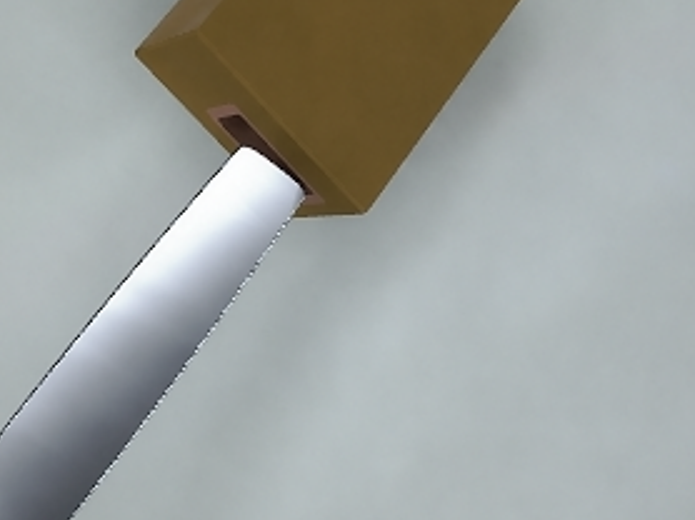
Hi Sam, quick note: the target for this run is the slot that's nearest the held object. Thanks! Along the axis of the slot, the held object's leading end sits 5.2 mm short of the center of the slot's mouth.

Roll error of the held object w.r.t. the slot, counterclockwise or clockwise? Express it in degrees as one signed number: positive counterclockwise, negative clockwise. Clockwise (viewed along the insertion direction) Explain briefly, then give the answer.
Across its leading end, its midline runs from (239,145) to (306,195)
Matched to the slot, that would run from (245,141) to (299,198)
So it's rolled about 23° counterclockwise
So: 23

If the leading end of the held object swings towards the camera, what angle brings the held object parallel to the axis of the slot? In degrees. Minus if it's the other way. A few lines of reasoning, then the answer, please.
Leading end at (273,170)
30 mm back along its center line: (123,364)
If it were straight, that would be at (123,365)
The difference has a component of 0.5 px closer to the camera
At about 1.79 px/mm, that's 0.5 / 1.79 = 0.3 mm
Its tail end leans asin(0.3 / 30) = 1° that way, so its leading end points farther from the camera
So: 1

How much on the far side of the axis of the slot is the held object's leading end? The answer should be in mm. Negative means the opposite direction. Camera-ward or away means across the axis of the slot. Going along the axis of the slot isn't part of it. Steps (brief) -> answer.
Leading end at (273,170), slot at (265,156)
Gap along the axis ≈ 5.2 mm
Pushed straight in, it lands at (296,139)
Its miss has a component of 32.7 px closer to the camera
Scale that way ≈ 3.2 px/mm
Offset = 32.7 / 3.2 = 10.2 mm
So: -10.2

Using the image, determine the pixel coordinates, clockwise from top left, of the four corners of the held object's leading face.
(242,141), (309,191), (303,199), (237,150)

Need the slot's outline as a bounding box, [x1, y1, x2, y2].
[215, 113, 315, 196]

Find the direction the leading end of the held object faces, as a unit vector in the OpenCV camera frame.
[0.56, -0.74, 0.37]

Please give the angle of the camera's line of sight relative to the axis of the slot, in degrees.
67
